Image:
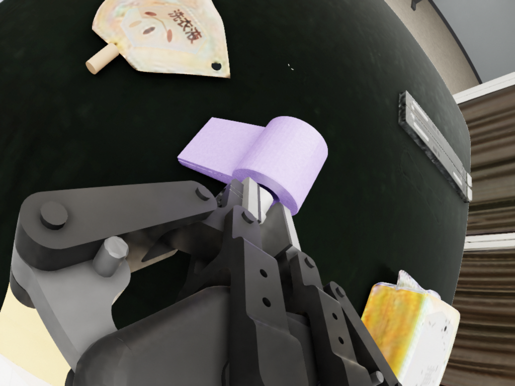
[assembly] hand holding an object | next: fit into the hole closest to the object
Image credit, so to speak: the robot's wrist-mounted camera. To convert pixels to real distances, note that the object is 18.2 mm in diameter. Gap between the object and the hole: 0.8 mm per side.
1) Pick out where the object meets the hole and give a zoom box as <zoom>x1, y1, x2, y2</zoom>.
<zoom>210, 140, 310, 240</zoom>
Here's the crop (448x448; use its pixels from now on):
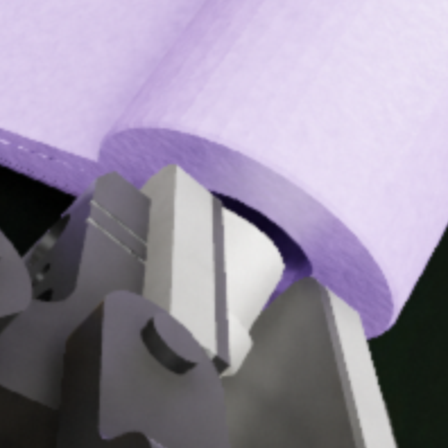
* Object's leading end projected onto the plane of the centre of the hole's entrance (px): (233, 233)
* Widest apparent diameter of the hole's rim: 164 px
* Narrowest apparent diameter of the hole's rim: 67 px
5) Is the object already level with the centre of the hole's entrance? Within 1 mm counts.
Yes
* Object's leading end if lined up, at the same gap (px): (238, 246)
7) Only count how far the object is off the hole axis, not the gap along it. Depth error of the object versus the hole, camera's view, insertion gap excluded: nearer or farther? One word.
nearer
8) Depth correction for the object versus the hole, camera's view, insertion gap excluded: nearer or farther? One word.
farther
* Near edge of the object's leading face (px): (244, 215)
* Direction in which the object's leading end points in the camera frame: [0.50, -0.78, 0.37]
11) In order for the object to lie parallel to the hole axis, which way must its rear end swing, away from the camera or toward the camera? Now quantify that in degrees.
Toward, 2°
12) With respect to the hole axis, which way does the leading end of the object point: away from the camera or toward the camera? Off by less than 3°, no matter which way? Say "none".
none
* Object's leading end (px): (231, 237)
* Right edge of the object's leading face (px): (285, 270)
